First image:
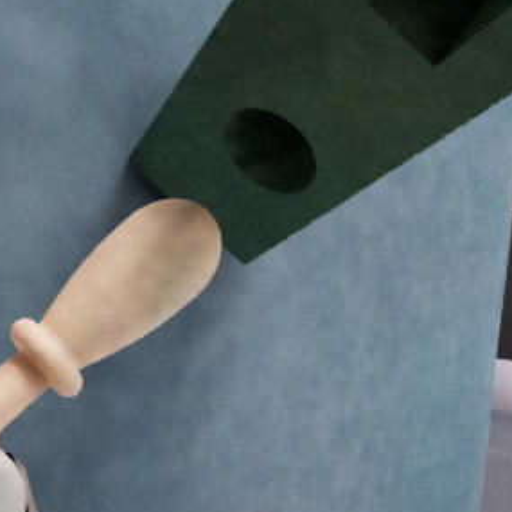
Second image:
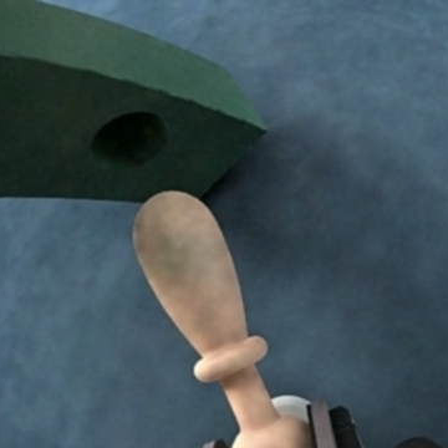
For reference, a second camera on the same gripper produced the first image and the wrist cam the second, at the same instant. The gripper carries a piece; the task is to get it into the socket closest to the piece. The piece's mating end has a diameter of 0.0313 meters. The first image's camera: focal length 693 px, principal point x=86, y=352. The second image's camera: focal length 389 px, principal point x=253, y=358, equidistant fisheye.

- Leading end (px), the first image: x=208, y=216
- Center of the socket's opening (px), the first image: x=268, y=152
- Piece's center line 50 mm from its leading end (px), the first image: x=87, y=321
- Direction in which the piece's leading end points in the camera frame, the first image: [0.75, -0.65, 0.13]
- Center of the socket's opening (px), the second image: x=129, y=143
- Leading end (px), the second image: x=158, y=196
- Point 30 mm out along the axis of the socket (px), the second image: x=151, y=197
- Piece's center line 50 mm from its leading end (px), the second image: x=211, y=317
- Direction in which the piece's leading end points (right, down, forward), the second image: [-0.41, -0.91, -0.09]
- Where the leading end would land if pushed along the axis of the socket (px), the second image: x=137, y=146
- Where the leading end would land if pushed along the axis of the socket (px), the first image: x=258, y=156

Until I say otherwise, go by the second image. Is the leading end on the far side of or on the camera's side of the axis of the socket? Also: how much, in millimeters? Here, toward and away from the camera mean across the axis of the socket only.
Far side, 4.2 mm

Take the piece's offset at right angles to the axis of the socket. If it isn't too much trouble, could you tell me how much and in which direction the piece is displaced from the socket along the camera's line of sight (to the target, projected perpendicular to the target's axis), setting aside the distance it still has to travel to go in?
4.2 mm away from the camera

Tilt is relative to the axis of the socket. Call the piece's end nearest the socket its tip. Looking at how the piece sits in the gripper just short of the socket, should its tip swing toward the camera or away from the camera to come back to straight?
Its tip should swing 12.1° away from the camera.

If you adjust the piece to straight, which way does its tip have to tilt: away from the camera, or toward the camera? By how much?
Away from the camera, 12.1 degrees

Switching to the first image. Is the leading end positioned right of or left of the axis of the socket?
Left
